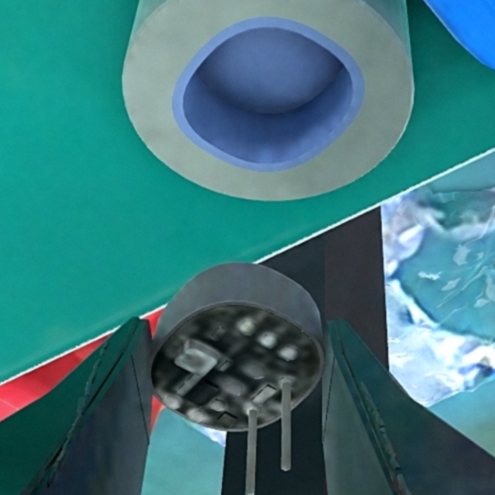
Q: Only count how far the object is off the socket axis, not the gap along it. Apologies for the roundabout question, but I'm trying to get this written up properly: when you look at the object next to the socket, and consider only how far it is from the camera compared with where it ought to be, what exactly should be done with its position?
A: Move it closer to the camera
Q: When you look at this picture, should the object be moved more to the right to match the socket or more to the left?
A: right
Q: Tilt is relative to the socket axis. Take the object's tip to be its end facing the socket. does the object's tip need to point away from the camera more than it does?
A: no
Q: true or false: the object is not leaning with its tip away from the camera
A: false
